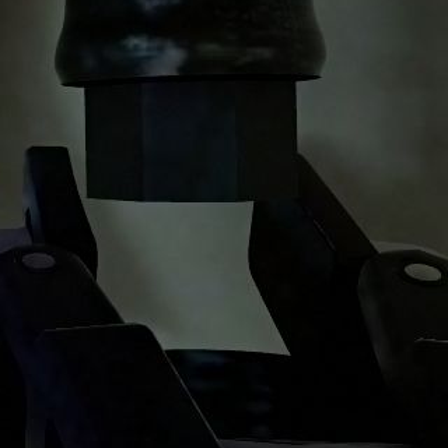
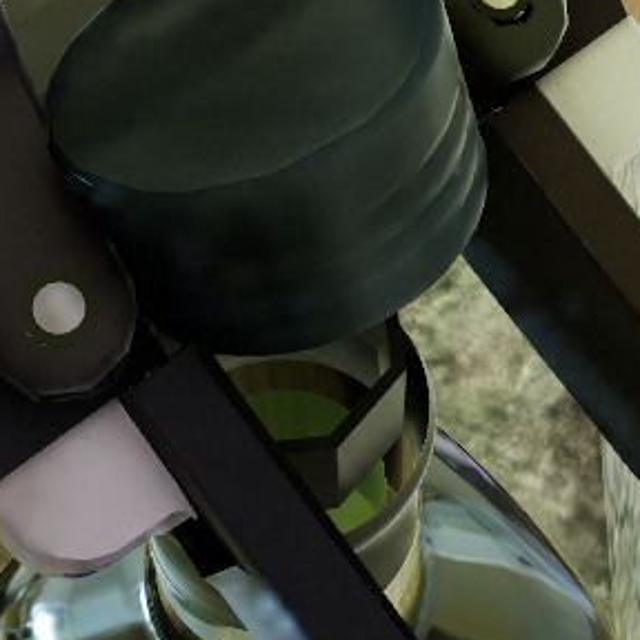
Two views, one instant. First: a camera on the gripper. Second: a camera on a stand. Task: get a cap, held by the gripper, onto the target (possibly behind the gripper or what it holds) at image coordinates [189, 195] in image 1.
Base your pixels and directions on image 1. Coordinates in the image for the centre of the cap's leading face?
[207, 369]
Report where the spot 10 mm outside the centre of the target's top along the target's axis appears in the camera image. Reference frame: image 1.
[191, 274]
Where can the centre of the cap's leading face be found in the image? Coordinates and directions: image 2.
[300, 209]
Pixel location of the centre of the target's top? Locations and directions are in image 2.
[269, 335]
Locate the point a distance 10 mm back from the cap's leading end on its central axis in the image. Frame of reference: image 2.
[265, 121]
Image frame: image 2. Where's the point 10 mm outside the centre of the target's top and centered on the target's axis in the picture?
[265, 281]
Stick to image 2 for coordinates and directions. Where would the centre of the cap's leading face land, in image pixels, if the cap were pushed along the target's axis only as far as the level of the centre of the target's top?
[306, 340]
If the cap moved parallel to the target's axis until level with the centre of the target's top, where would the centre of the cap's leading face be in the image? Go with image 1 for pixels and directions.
[203, 194]
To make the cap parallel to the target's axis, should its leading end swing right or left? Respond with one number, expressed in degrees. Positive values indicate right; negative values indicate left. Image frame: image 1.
1
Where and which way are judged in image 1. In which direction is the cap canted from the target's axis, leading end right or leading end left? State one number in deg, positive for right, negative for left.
-1
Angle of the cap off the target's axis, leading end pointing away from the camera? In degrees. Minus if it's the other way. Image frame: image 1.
21
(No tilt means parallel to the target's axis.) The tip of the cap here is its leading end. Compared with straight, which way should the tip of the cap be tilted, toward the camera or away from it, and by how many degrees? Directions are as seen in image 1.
Toward the camera, 21°
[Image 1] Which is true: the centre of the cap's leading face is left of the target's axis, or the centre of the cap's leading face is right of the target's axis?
Right
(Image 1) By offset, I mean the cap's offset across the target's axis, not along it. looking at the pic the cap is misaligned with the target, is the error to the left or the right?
to the right
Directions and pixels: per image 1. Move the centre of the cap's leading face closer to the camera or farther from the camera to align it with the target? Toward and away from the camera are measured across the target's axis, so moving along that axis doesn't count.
Closer
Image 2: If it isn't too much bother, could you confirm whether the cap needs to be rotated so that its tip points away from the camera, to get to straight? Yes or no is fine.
Yes
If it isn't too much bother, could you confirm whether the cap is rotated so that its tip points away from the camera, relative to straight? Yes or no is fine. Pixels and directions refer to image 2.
No
